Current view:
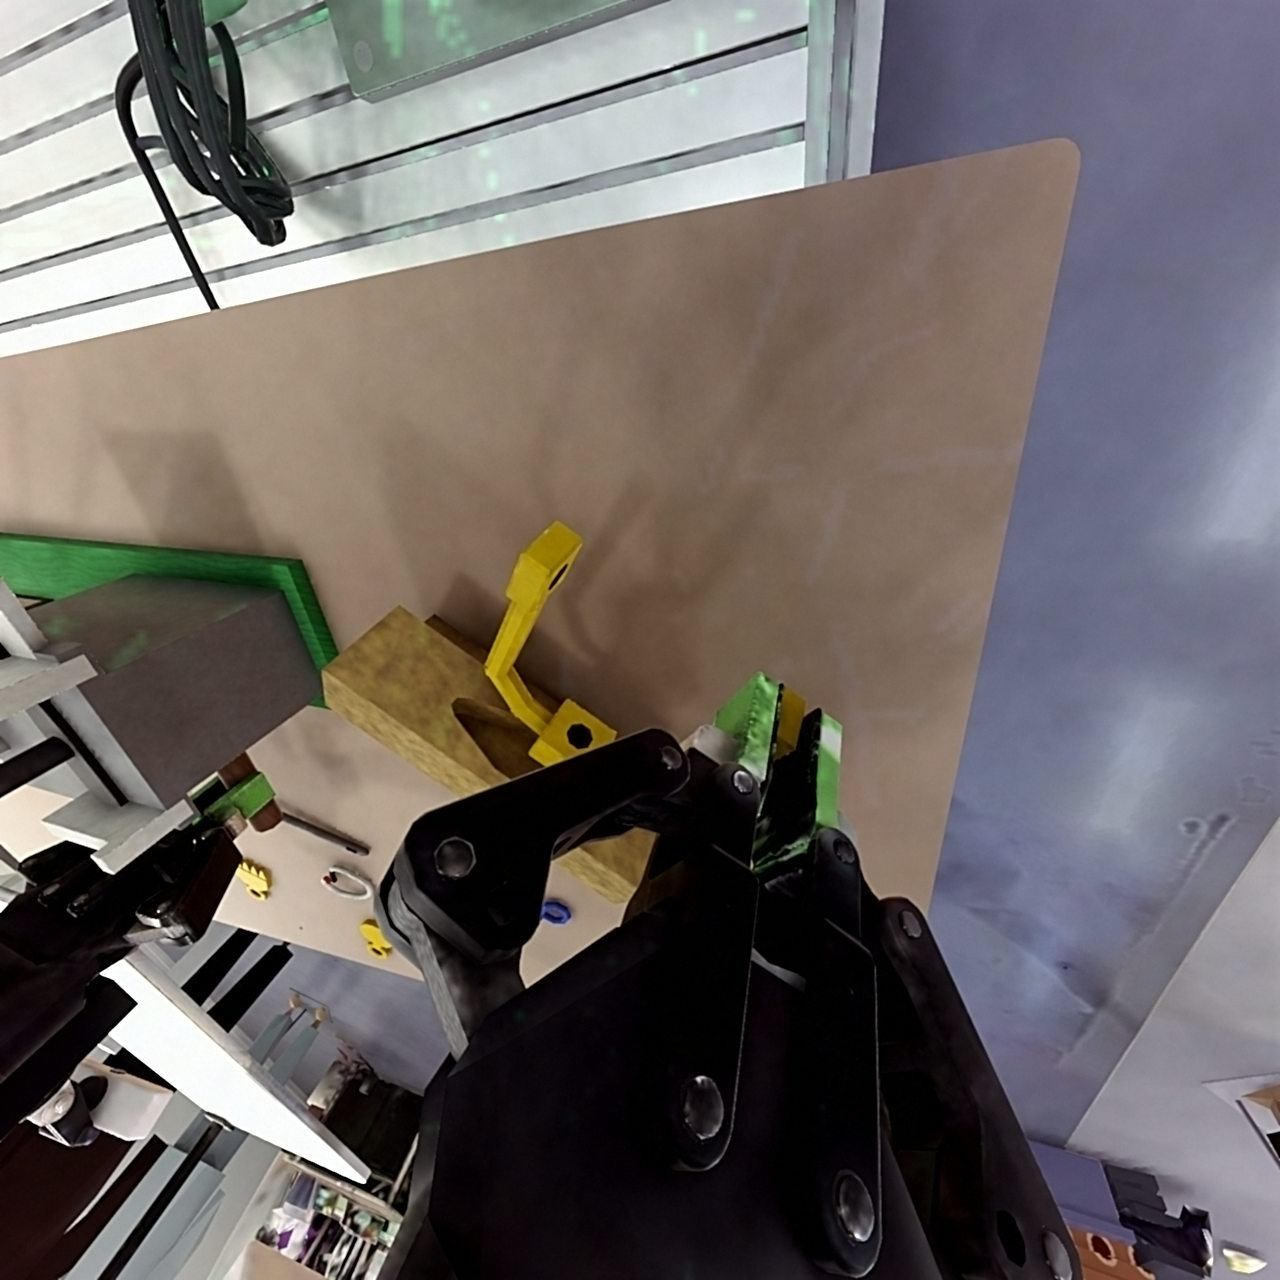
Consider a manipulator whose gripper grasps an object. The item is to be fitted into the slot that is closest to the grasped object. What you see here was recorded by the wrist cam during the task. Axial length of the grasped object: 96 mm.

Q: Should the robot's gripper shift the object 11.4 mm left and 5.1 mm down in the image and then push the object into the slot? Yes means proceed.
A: No. Swing the object's rear end 3° down in the image, pivoting on its leading end. Then make that move, and slide it straight in.
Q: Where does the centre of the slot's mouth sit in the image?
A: [537, 760]
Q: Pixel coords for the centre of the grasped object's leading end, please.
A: [567, 750]
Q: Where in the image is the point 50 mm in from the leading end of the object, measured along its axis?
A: [612, 700]
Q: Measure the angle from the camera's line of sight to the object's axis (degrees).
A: 28°
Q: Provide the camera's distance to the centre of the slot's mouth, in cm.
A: 22.3 cm
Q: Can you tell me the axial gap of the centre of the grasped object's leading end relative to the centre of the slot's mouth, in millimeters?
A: 3.3 mm
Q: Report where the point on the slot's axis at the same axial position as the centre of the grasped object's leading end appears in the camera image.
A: [539, 757]
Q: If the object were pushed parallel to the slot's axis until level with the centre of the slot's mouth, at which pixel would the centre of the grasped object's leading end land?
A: [564, 752]
